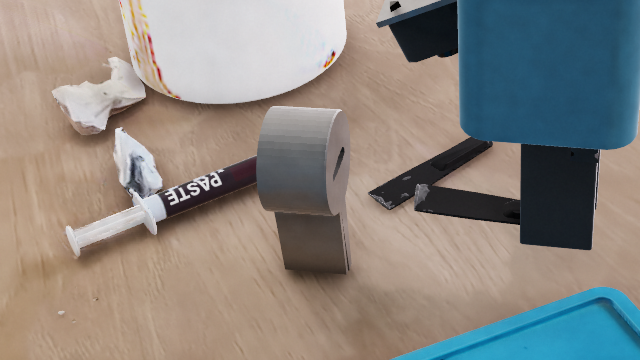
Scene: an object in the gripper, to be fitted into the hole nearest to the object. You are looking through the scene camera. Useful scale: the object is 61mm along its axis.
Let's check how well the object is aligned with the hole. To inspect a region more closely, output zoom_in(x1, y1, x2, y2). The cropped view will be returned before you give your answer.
zoom_in(270, 50, 540, 320)
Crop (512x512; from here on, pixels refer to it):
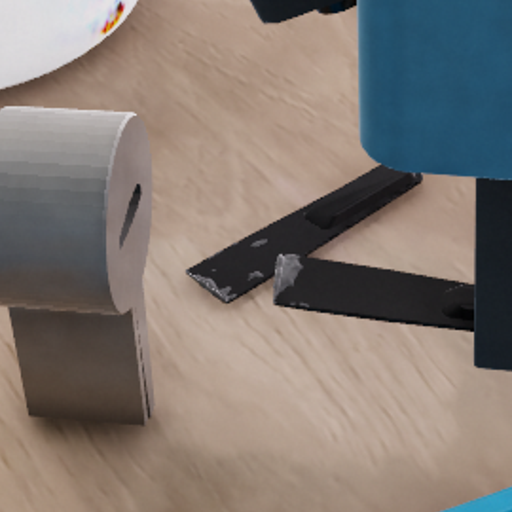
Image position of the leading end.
(272, 277)
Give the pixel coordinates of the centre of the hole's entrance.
(130, 214)
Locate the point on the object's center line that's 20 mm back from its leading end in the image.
(380, 292)
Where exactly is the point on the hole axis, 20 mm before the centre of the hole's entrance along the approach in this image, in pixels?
(236, 221)
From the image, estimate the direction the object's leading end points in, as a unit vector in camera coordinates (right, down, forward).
[-0.97, -0.14, 0.19]
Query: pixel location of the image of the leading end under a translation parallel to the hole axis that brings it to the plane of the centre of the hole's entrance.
(130, 267)
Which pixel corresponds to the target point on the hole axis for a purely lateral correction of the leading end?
(272, 223)
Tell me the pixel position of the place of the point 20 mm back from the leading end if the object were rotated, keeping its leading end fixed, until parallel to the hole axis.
(380, 284)
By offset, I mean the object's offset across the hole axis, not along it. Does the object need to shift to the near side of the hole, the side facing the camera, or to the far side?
near
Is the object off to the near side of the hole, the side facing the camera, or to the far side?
far
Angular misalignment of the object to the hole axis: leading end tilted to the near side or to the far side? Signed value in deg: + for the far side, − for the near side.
-3
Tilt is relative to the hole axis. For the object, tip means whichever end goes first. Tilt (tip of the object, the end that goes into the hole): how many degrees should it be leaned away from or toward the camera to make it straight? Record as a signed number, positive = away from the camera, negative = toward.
3°
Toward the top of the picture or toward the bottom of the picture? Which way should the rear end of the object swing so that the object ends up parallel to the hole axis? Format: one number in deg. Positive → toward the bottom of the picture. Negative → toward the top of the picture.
-4
